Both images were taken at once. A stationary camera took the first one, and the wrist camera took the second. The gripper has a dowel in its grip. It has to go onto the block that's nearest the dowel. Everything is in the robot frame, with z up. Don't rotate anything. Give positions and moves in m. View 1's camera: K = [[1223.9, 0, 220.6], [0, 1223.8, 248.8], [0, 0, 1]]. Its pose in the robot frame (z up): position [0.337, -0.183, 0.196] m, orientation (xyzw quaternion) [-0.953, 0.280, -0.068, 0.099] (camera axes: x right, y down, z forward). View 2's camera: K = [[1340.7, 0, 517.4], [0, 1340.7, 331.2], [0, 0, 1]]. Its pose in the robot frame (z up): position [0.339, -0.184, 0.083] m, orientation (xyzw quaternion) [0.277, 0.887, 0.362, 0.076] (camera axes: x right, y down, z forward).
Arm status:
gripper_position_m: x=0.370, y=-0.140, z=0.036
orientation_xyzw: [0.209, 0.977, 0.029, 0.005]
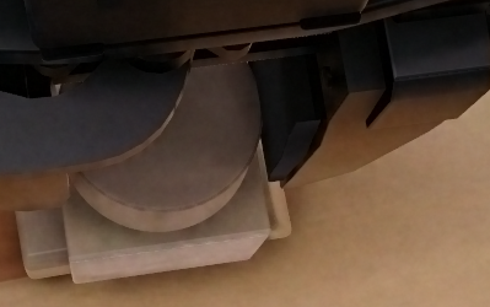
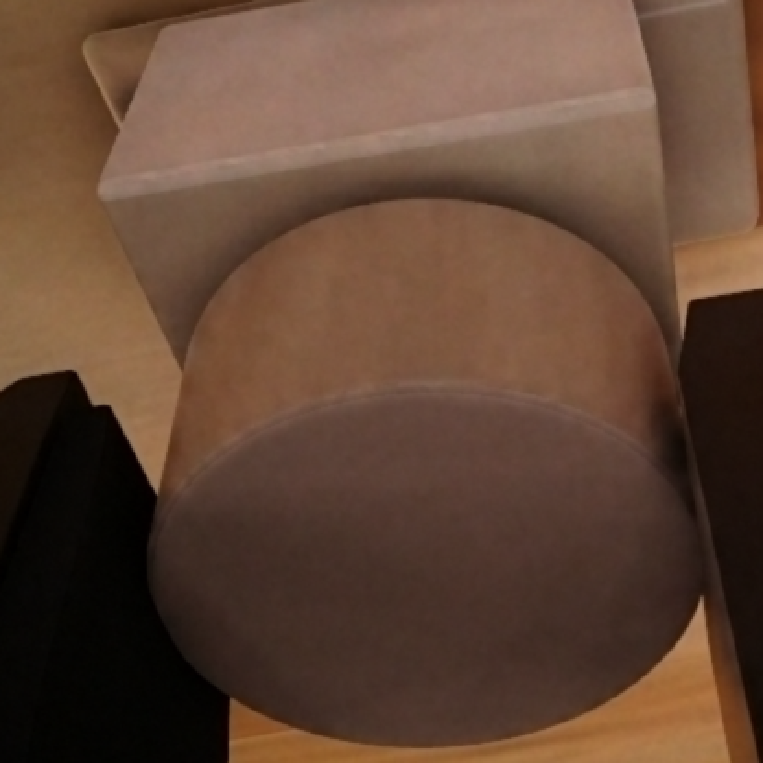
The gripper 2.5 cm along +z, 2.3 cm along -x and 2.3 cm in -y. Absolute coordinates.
x=0.347, y=-0.163, z=0.061

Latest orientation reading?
[0.209, 0.977, 0.029, 0.005]

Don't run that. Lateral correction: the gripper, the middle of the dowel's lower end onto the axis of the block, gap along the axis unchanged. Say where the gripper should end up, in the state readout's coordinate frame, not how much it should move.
x=0.370, y=-0.140, z=0.036
